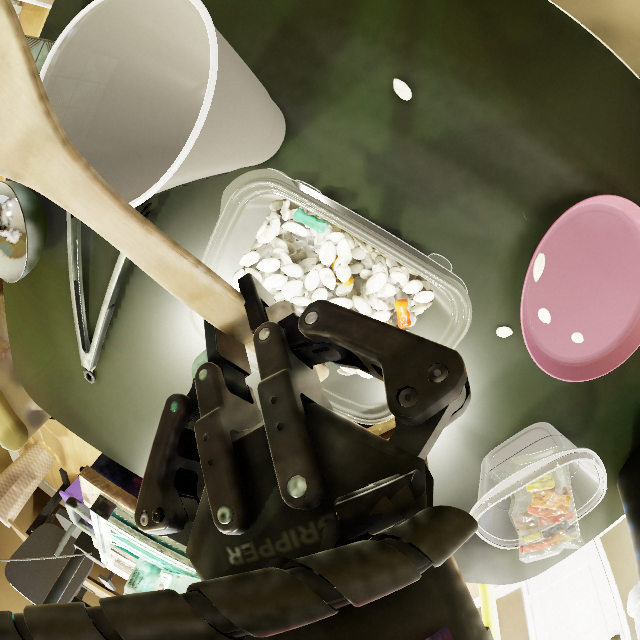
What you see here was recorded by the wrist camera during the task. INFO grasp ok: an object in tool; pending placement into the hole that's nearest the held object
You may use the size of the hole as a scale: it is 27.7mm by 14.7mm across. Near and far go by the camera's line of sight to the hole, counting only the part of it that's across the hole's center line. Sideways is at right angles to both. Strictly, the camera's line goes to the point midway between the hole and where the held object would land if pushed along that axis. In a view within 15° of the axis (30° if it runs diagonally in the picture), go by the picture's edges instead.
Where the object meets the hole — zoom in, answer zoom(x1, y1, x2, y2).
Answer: zoom(270, 350, 400, 480)
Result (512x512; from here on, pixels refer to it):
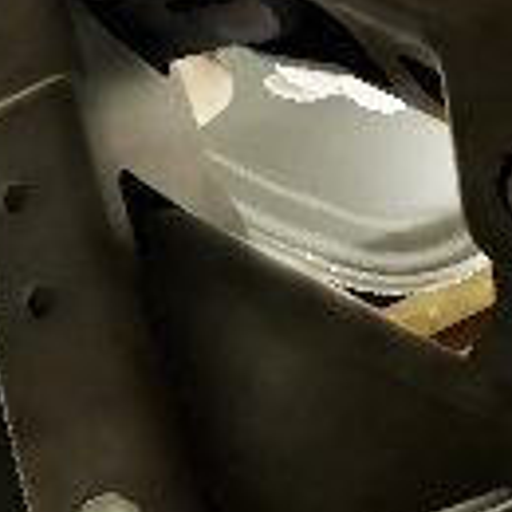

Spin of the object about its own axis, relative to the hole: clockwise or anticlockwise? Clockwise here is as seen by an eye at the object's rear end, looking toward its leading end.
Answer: anticlockwise

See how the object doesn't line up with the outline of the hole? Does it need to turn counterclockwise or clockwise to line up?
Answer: clockwise

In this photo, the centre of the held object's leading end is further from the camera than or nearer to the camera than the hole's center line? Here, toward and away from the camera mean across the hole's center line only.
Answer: further

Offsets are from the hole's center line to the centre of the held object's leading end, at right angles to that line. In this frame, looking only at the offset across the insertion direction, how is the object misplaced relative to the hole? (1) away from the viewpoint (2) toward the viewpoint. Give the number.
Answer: 1

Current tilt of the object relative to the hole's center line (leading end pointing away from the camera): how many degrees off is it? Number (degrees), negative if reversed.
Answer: 23

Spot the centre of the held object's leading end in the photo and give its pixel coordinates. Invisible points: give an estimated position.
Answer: (189, 108)

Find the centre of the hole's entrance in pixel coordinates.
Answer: (447, 327)

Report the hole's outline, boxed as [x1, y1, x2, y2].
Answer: [390, 277, 507, 377]

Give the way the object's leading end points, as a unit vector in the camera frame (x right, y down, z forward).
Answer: [0.34, 0.38, 0.86]

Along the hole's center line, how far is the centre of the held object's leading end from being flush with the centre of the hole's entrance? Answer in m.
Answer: 0.1066 m

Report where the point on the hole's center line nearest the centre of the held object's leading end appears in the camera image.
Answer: (203, 119)

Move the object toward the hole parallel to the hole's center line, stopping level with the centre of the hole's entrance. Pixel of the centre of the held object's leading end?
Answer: (435, 318)
